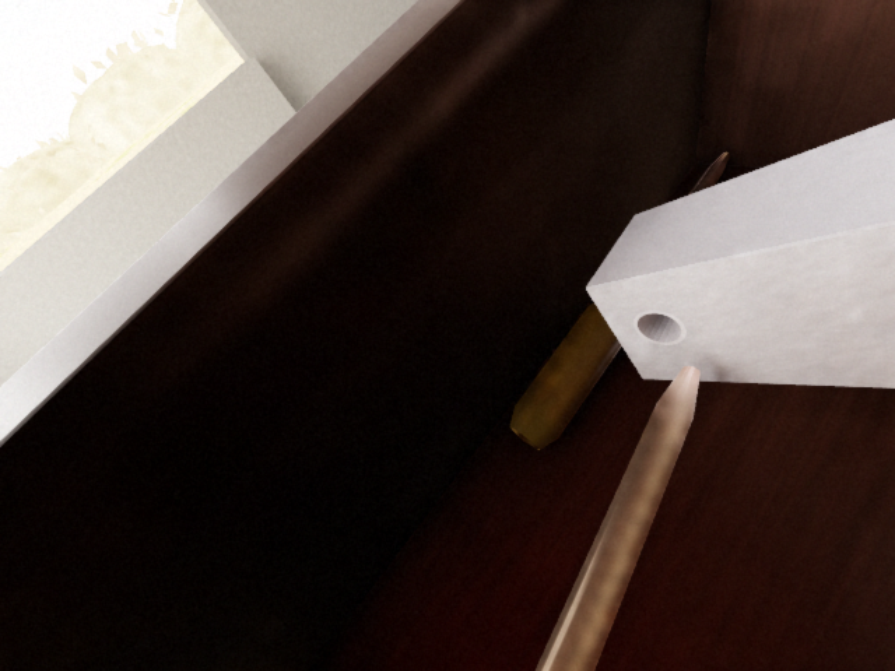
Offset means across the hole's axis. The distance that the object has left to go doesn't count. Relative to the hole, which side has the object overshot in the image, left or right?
Right
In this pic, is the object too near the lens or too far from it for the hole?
Too far
